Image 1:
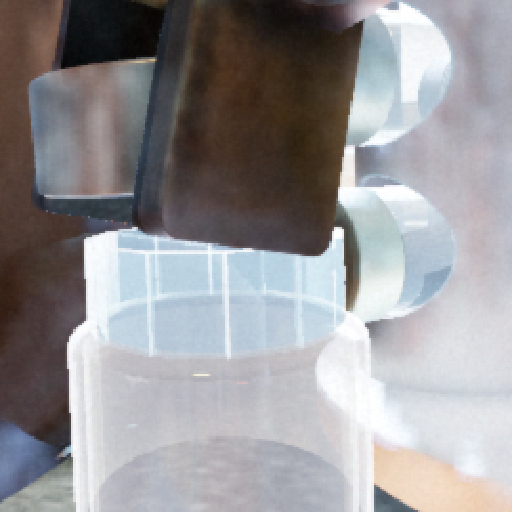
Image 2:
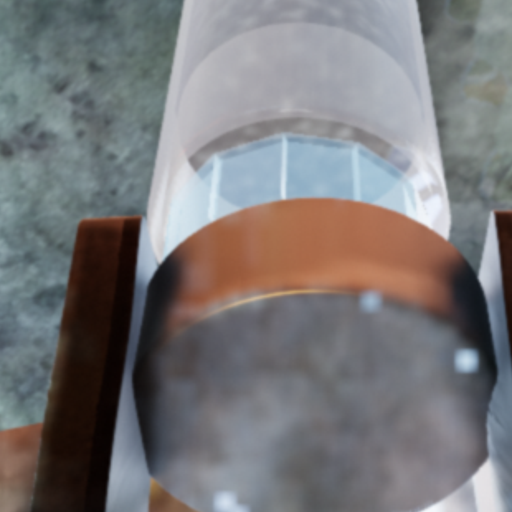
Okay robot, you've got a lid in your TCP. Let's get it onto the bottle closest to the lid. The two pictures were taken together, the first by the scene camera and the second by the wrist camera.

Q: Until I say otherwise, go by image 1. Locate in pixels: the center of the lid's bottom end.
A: [191, 184]

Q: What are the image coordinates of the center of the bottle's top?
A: [214, 234]

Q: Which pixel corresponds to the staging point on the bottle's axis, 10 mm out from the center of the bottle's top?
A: [212, 164]

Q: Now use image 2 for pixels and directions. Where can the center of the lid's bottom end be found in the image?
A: [315, 331]

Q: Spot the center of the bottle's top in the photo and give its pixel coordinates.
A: [299, 303]

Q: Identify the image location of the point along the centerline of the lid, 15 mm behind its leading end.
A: [316, 425]

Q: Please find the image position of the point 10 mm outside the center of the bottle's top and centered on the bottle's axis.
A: [299, 361]

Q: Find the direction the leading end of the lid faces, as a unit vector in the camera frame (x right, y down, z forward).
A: [-0.06, -0.65, 0.76]

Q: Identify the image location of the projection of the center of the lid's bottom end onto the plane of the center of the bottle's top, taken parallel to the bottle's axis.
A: [315, 290]

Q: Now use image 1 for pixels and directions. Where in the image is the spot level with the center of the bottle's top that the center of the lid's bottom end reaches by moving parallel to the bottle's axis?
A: [193, 234]

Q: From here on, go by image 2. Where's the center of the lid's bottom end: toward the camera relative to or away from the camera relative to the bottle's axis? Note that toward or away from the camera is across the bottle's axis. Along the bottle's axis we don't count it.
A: toward

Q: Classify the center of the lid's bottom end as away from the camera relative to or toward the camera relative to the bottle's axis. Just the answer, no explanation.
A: toward

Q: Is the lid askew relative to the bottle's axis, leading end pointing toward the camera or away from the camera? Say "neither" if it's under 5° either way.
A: neither

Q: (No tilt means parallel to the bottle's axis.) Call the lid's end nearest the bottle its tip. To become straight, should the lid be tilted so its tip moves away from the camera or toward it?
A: It should be tilted so its tip moves toward the camera.

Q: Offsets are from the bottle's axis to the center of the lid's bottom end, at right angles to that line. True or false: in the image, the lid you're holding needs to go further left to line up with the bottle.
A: True

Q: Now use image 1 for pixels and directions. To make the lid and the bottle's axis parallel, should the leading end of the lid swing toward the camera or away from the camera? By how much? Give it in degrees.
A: toward, 1°
